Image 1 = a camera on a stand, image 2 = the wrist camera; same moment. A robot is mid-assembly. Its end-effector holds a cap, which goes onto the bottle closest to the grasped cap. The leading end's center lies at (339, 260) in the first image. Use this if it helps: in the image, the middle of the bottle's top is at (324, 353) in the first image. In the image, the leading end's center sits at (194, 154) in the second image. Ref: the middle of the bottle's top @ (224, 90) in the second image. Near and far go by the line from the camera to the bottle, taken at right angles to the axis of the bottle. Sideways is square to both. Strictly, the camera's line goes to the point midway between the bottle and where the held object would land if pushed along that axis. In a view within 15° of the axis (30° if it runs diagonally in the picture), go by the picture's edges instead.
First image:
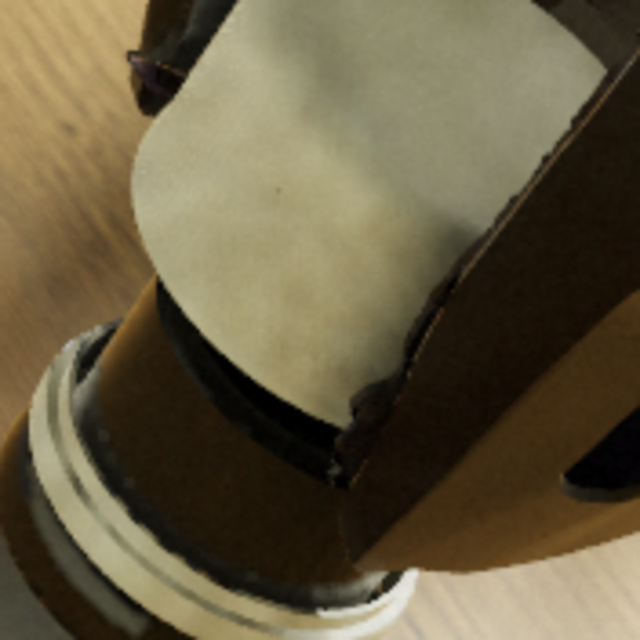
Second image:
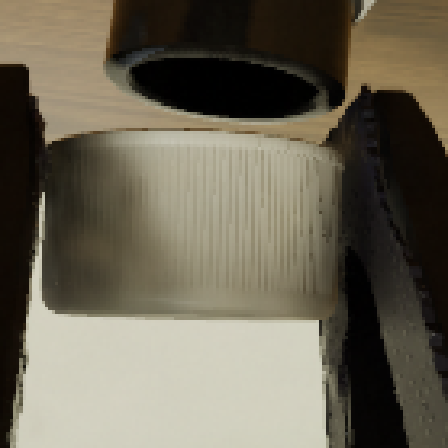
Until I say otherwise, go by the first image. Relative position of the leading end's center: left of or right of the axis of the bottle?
left
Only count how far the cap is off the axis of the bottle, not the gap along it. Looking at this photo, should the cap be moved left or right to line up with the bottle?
It should be moved right.
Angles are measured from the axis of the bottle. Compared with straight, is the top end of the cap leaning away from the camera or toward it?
Toward
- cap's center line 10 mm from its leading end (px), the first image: (419, 156)
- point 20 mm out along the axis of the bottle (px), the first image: (492, 129)
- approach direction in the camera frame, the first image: [-0.47, 0.71, 0.53]
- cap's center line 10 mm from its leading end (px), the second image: (191, 254)
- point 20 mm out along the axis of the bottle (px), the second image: (201, 288)
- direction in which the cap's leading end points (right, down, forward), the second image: [0.02, -0.98, 0.19]
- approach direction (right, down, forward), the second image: [0.11, -0.95, 0.29]
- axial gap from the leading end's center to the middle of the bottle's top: 6 mm
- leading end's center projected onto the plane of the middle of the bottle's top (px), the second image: (201, 93)
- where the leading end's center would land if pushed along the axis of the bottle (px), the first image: (289, 329)
